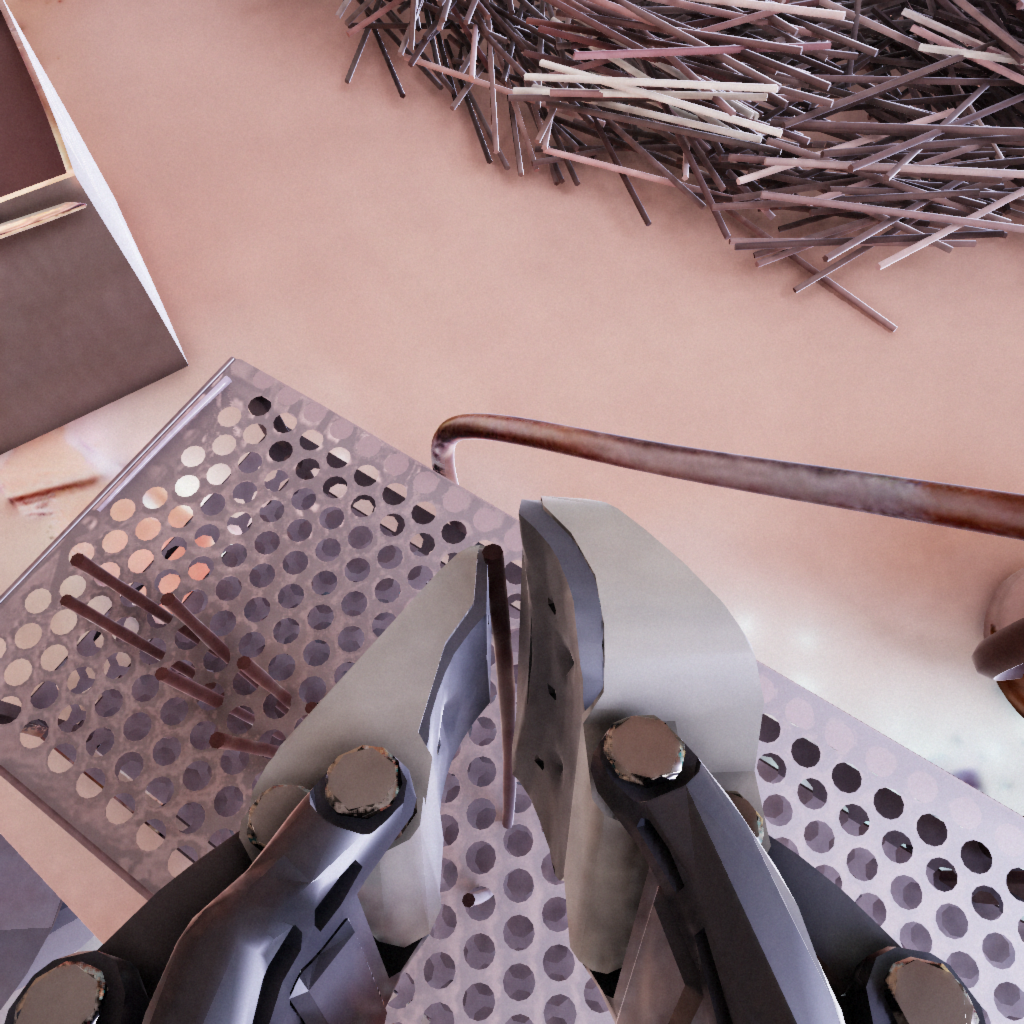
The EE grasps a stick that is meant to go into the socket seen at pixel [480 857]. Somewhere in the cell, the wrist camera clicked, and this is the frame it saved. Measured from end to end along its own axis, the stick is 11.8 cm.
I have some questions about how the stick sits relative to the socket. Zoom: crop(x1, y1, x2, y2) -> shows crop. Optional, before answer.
crop(420, 730, 580, 890)
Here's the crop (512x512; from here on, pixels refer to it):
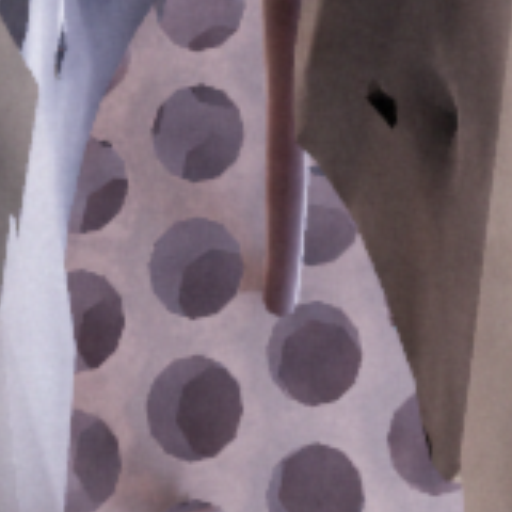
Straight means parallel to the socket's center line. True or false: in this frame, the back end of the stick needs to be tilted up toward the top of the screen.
False
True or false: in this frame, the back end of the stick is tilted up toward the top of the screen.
True
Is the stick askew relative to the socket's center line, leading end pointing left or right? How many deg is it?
0°
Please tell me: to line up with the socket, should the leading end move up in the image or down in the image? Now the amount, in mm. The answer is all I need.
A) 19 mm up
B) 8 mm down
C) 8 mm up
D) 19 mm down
B
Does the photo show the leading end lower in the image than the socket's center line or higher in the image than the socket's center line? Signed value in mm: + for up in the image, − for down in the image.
8
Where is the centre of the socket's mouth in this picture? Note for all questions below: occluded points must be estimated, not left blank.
[194, 408]
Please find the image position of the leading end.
[280, 299]
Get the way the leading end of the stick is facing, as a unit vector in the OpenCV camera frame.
[0.01, 0.65, 0.76]
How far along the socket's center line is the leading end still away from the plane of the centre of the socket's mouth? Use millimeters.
Can't tell exactly from nearly end-on: roughly 0 to 9 mm. A side view would help.
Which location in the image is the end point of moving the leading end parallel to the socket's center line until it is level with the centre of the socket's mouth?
[281, 301]
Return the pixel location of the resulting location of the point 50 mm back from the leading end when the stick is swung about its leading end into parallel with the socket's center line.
[259, 260]
